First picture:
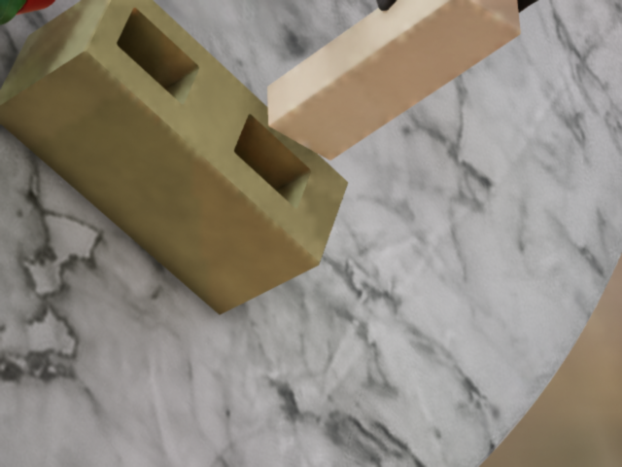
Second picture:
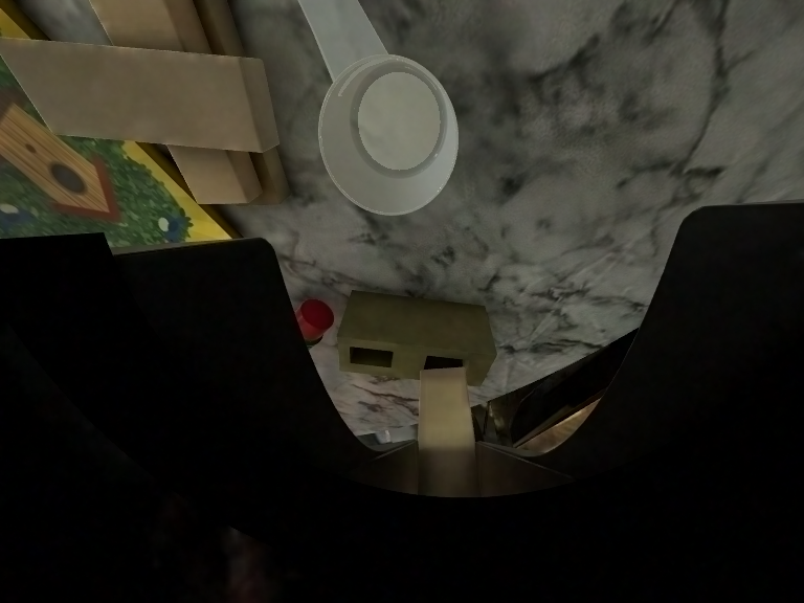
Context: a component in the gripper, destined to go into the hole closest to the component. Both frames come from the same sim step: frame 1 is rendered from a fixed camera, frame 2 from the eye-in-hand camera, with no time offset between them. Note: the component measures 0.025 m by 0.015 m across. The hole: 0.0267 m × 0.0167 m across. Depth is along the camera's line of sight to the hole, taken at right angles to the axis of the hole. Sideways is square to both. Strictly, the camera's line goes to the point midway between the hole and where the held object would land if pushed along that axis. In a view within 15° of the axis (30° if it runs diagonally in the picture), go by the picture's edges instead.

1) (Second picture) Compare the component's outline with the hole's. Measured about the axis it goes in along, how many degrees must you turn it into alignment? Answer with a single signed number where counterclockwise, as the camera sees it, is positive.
-17 degrees
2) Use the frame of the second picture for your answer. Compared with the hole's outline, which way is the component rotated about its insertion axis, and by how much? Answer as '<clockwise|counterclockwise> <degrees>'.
counterclockwise 17
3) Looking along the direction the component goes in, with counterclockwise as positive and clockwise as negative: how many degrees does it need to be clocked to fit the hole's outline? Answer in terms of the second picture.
-17°
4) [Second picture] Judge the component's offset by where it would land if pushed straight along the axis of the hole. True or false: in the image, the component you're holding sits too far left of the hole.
True
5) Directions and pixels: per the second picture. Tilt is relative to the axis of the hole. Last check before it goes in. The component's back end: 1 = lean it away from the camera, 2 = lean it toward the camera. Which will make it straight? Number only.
1
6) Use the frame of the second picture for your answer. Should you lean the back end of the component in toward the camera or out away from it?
away
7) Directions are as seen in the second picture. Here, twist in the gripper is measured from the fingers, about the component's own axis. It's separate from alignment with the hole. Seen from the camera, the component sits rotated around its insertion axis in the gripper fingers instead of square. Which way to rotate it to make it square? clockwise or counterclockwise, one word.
clockwise
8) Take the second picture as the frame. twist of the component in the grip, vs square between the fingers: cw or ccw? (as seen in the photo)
ccw
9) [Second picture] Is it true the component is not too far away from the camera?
Yes
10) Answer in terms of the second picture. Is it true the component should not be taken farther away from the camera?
No
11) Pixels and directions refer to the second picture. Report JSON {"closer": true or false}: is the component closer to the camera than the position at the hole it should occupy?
{"closer": true}
